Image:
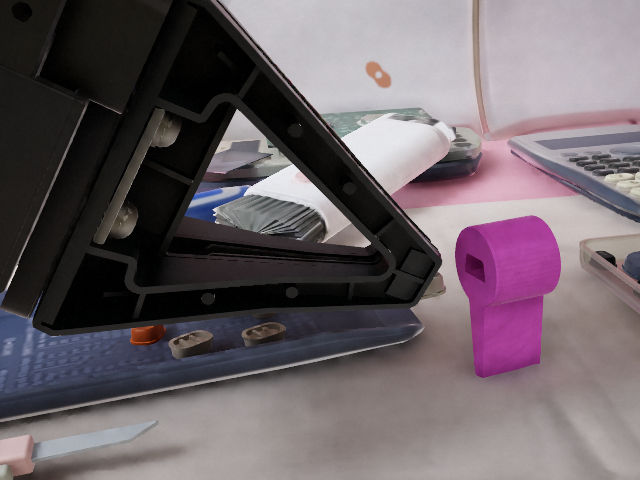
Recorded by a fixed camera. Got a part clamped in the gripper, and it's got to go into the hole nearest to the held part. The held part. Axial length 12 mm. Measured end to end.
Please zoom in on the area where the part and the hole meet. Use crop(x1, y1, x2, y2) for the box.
crop(400, 230, 500, 330)
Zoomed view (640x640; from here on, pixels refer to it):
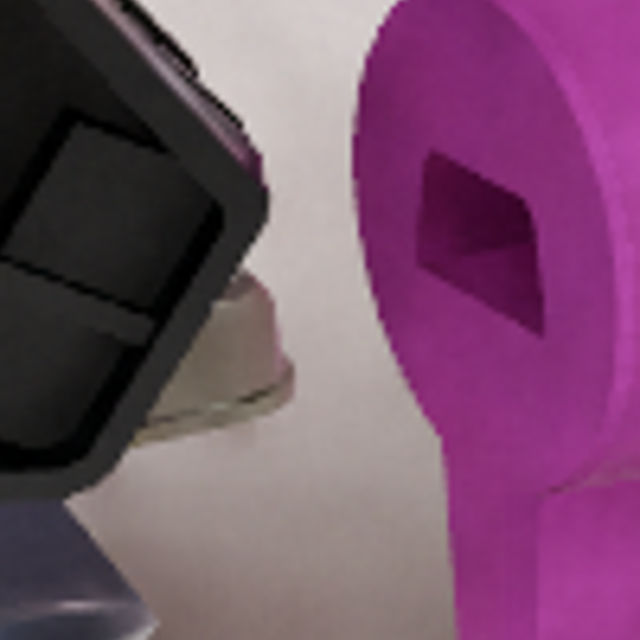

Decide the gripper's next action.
Move the part 1 mm toward the top of the picture and 5 mm to the near side. Then push it straight in.
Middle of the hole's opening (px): [478, 238]
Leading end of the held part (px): [272, 312]
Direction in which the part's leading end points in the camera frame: [0.94, -0.19, 0.28]
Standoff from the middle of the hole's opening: 6 mm
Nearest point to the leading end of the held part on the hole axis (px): [326, 268]
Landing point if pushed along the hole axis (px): [421, 282]
